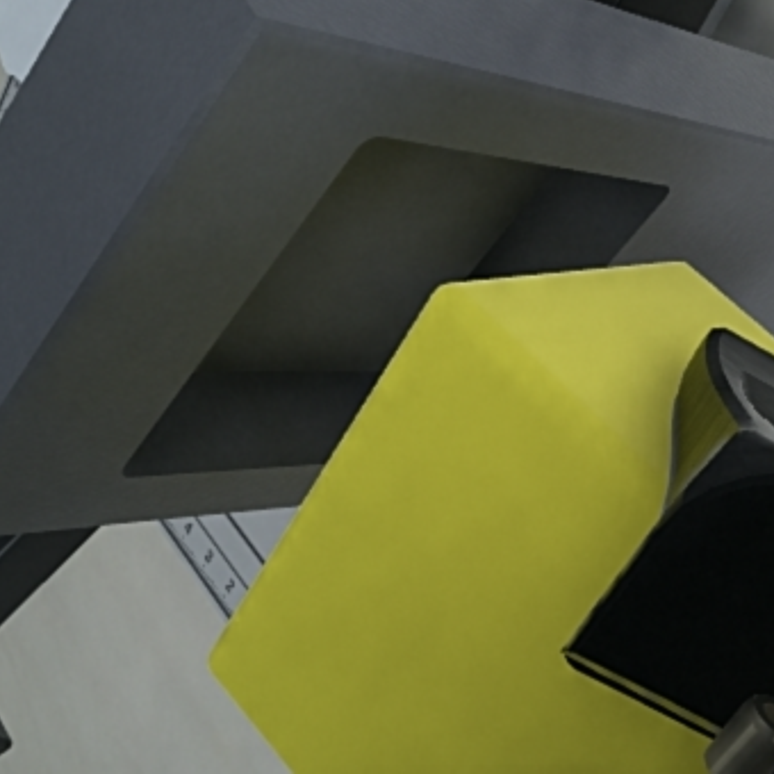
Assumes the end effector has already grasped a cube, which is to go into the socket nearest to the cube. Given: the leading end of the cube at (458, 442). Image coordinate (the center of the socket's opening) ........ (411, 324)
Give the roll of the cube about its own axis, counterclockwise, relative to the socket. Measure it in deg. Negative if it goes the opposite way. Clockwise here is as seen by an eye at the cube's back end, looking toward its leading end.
-1
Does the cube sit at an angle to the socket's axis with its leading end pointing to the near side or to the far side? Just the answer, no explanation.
Near side
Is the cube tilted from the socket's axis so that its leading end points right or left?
Left
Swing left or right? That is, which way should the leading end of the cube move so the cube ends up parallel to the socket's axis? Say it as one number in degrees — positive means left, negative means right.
-12
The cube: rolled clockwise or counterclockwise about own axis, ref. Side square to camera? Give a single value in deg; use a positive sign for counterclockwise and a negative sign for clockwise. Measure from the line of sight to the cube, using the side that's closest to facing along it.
30
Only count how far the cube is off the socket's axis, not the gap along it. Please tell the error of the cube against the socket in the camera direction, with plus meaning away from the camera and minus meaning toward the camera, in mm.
+2 mm
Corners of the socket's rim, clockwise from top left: (367, 134), (675, 187), (441, 456), (114, 478)
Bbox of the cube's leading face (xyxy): [195, 255, 680, 663]
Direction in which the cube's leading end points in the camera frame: [-0.69, -0.61, 0.40]
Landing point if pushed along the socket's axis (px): (395, 340)
